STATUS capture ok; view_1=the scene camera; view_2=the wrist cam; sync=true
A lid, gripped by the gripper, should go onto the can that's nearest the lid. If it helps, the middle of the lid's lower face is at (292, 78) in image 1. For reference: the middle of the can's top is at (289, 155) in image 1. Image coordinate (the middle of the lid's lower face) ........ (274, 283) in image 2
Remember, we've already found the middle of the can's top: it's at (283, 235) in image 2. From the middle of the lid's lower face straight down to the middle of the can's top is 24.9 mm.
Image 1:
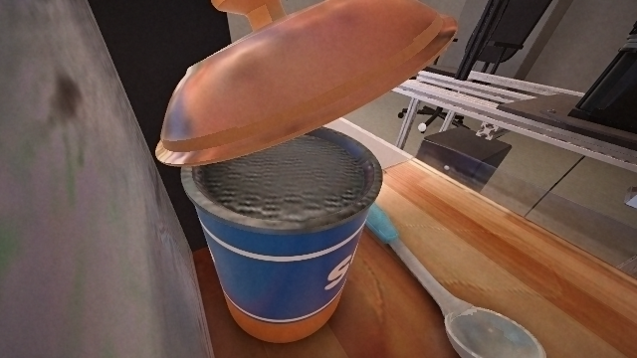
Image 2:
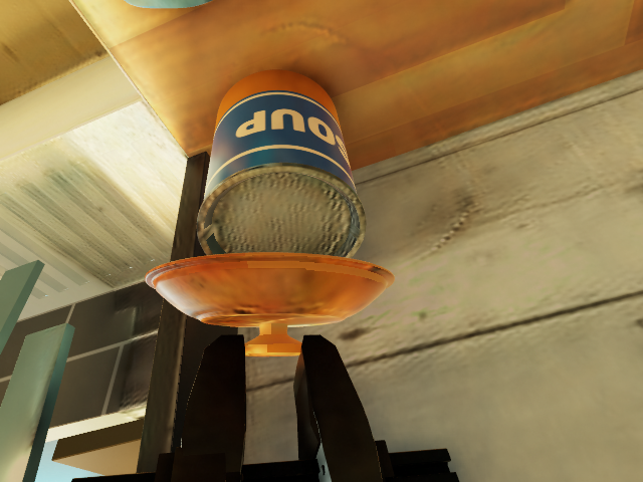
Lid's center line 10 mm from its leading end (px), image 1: (277, 41)
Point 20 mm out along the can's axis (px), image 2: (285, 274)
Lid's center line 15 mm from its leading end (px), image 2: (273, 326)
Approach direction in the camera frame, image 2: [-0.10, -0.73, 0.68]
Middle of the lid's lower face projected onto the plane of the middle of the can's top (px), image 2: (273, 233)
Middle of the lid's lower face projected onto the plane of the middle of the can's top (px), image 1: (290, 150)
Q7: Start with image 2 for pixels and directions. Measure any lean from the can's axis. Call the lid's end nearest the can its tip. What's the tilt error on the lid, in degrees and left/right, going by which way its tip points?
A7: 2° right
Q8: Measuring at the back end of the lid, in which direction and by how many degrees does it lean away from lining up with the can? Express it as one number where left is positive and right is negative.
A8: +2°
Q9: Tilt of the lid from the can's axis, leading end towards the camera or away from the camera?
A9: Towards
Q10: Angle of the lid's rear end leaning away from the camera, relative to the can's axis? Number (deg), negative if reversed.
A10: 26
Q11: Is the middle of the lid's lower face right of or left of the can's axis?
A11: Left
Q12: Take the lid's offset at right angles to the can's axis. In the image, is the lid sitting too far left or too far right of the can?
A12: Left
